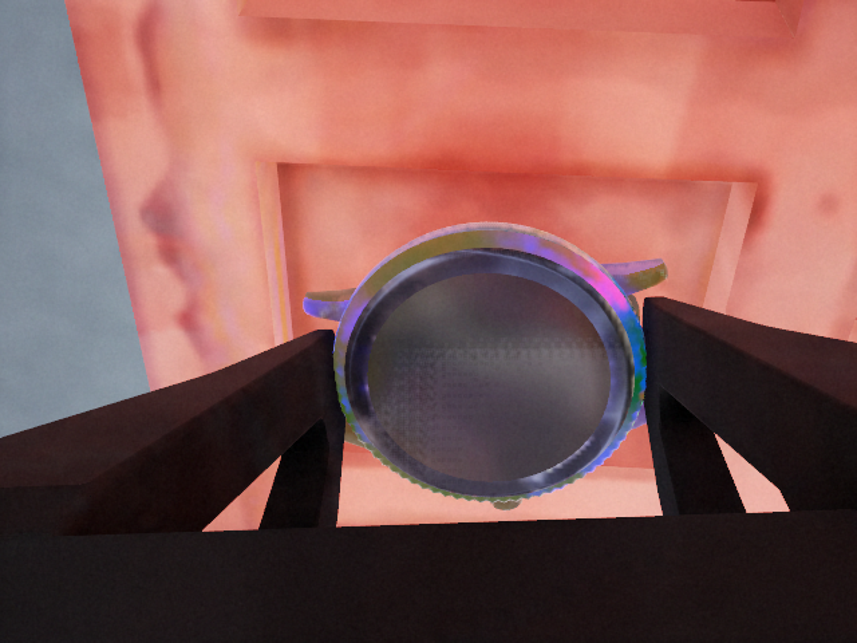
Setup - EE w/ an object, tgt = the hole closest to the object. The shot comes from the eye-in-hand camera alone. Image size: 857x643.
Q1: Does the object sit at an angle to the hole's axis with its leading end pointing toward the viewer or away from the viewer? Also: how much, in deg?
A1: Away, 11°
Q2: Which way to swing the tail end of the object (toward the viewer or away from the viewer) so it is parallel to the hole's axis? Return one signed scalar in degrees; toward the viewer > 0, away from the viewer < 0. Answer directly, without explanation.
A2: -11
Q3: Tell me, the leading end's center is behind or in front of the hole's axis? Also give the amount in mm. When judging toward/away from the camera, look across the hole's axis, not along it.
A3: In front, 3.5 mm
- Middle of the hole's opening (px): [491, 332]
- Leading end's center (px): [489, 343]
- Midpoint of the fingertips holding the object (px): [487, 356]
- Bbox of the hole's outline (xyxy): [249, 158, 759, 472]
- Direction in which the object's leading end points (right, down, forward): [0.08, -0.46, 0.88]
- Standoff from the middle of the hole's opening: 6.9 mm
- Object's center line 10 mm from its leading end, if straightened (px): [487, 390]
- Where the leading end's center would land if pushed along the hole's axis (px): [490, 313]
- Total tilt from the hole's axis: 11°
